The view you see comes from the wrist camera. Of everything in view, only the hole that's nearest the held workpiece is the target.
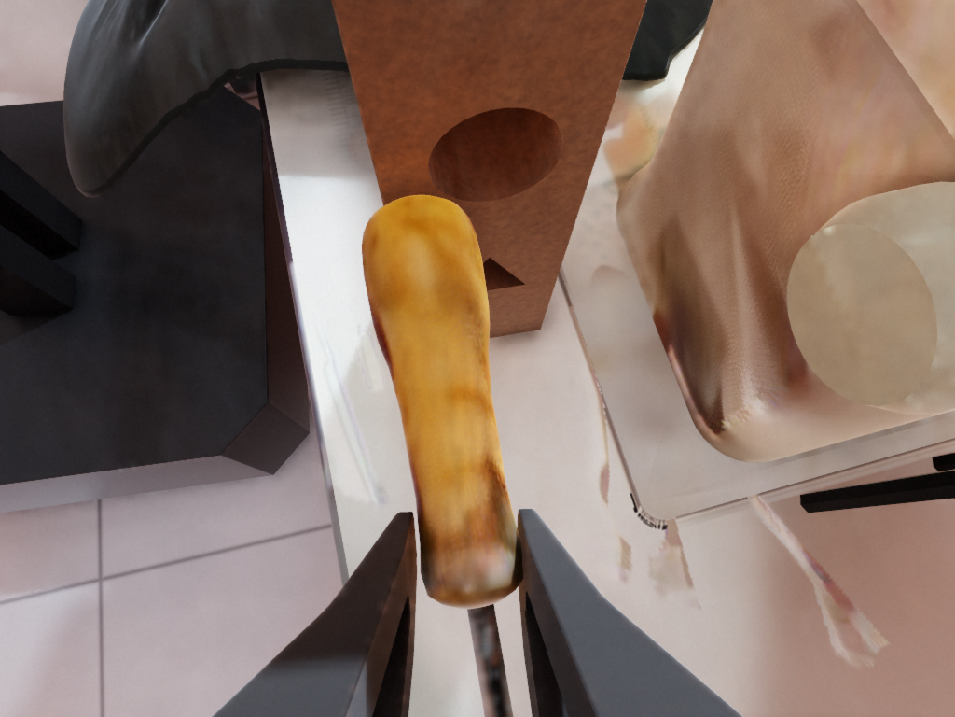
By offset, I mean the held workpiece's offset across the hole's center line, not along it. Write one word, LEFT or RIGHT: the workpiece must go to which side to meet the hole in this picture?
RIGHT
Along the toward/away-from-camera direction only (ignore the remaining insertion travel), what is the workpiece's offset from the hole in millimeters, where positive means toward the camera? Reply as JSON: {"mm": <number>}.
{"mm": -1.6}
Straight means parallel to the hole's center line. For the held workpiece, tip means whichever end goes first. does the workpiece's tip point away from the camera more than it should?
no
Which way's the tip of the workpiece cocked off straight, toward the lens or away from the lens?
Toward
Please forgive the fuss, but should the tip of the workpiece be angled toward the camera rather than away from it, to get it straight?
No
